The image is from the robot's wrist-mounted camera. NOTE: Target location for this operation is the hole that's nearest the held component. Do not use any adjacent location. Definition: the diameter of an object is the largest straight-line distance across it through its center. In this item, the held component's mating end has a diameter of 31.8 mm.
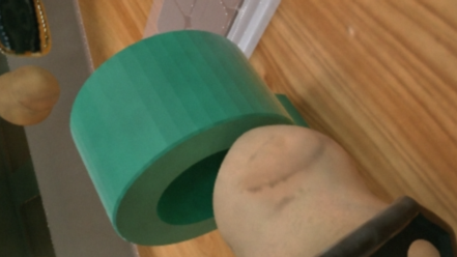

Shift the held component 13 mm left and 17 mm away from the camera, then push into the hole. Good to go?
Yes. It's already straight, so go ahead.
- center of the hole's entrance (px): (216, 187)
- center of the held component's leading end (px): (247, 136)
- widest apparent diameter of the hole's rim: 126 px
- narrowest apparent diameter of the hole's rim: 56 px
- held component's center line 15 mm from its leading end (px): (280, 188)
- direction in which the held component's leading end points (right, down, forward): [-0.51, -0.79, 0.35]
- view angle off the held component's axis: 60.9°
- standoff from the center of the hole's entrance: 1 mm
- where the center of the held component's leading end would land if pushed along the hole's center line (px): (244, 131)
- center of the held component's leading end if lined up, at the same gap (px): (218, 192)
